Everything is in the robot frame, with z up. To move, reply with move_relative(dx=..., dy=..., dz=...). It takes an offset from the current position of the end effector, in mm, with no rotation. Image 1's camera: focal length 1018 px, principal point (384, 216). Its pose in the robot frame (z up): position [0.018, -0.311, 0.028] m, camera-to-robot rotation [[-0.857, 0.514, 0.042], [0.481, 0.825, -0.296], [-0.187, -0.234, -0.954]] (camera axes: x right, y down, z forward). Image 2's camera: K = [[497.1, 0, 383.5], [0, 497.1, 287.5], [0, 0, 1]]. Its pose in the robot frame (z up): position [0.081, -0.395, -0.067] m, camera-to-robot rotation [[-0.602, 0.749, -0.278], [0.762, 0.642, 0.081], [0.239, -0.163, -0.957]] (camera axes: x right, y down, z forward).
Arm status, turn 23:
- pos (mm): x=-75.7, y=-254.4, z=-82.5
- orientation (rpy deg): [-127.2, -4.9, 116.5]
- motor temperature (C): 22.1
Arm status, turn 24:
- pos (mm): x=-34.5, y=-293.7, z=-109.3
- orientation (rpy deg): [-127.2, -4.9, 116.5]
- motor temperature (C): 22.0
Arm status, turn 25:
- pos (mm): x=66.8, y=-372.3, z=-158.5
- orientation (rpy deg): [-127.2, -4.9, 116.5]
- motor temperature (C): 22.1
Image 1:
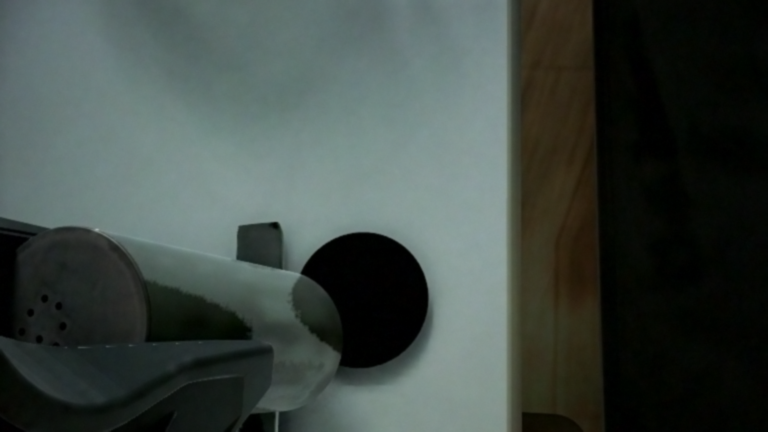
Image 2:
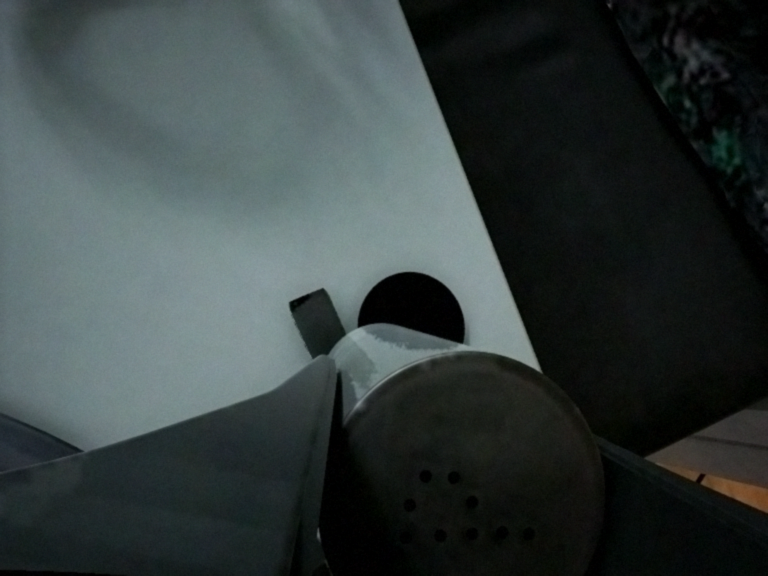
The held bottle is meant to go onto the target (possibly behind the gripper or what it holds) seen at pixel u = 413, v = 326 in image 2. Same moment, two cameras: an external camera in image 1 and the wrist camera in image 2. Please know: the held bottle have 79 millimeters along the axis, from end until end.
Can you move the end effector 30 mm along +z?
move_relative(dx=0.0, dy=0.0, dz=30.0)

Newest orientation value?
[-127.2, -4.9, 116.5]

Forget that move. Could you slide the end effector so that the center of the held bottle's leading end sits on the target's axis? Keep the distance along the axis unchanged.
move_relative(dx=-20.1, dy=-0.9, dz=0.0)
